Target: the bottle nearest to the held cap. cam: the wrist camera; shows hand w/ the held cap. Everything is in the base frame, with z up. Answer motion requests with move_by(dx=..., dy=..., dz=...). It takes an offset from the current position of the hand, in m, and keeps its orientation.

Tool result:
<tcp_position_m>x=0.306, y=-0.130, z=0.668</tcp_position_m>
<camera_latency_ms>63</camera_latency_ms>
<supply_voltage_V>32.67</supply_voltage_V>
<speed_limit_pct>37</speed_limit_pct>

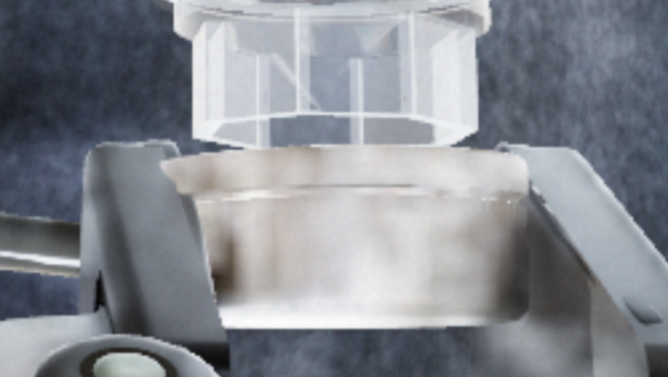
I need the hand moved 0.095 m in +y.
move_by(dx=0.000, dy=0.095, dz=0.000)
